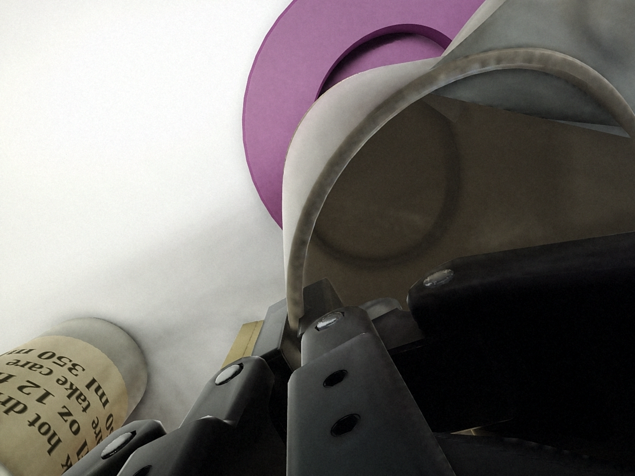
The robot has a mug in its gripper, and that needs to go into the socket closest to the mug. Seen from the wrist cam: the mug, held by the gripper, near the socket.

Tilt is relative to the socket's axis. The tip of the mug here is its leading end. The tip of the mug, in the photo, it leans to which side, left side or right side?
left
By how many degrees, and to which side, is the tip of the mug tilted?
8° to the left
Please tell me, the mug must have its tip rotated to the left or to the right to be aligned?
To the right.
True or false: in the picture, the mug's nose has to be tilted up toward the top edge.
False
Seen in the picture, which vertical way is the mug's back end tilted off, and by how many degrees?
Down, 7°
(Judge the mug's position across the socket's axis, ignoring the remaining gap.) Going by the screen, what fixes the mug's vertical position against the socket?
Bring it higher
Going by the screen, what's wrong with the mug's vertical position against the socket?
It's low
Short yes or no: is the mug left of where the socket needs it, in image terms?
Yes
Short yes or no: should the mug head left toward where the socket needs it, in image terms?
No
